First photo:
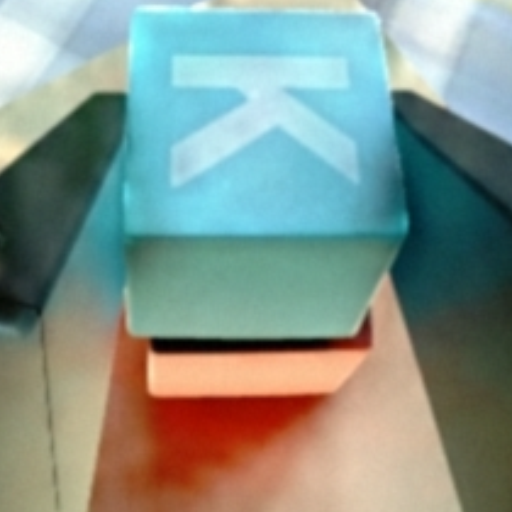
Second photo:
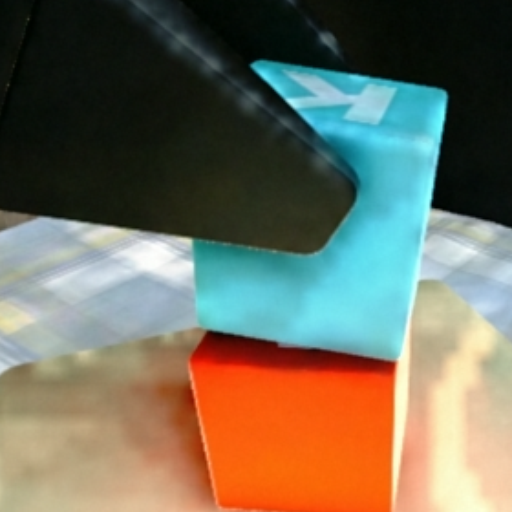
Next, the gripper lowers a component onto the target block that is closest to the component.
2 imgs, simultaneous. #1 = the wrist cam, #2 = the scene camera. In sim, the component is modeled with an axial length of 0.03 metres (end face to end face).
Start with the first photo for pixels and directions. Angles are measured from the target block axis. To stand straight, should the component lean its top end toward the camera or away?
toward
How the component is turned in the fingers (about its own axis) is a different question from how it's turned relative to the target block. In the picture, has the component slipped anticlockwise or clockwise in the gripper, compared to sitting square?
clockwise
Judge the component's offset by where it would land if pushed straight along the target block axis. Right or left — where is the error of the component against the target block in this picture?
Left
